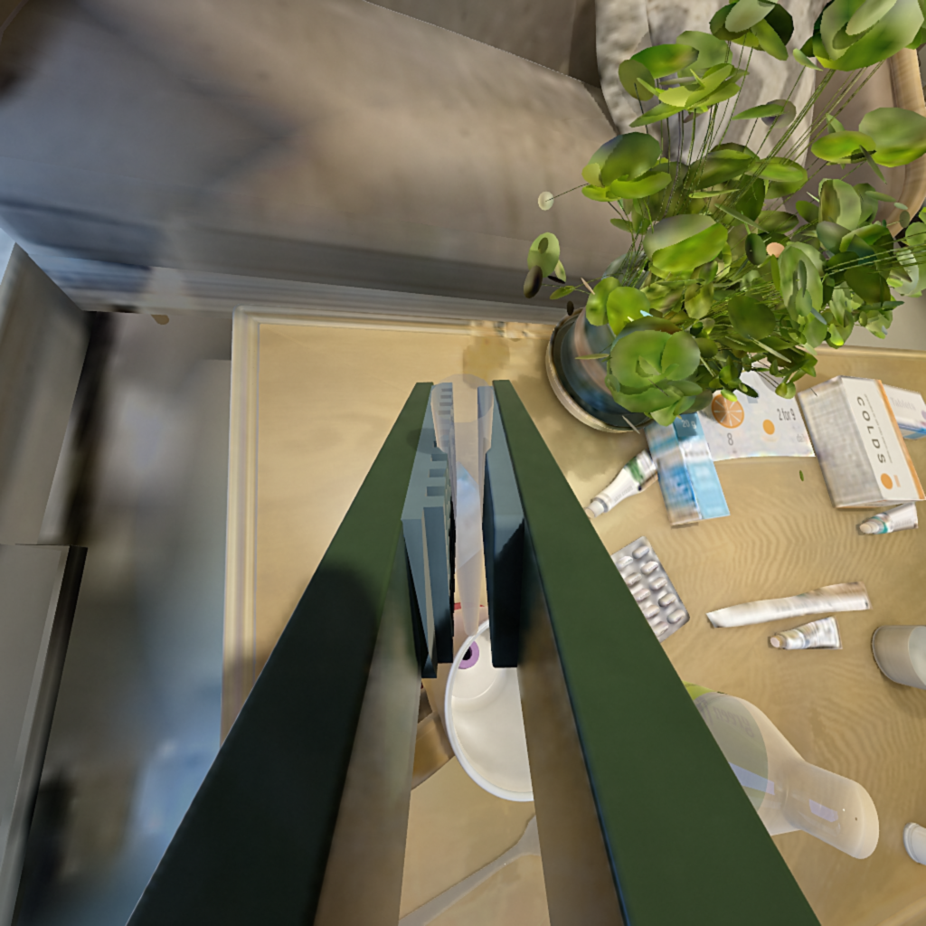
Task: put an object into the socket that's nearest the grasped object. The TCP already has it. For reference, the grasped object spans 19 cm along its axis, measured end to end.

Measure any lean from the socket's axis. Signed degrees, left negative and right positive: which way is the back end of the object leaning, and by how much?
-4°
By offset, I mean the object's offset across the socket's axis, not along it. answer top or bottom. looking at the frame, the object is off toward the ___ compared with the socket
top
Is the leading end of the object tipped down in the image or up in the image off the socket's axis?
down
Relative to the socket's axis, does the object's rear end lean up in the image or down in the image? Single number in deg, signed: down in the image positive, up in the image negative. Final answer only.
-2
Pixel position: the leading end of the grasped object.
(471, 628)
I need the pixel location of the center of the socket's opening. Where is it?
(465, 652)
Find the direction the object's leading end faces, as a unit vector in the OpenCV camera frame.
[0.02, 0.50, 0.86]
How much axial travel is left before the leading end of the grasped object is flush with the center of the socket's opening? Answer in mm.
Can't tell exactly when looking along the axis: about 66 to 97 mm. A look from the side would help.
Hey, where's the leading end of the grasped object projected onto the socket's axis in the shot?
(472, 644)
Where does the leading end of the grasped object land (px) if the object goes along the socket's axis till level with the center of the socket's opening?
(464, 640)
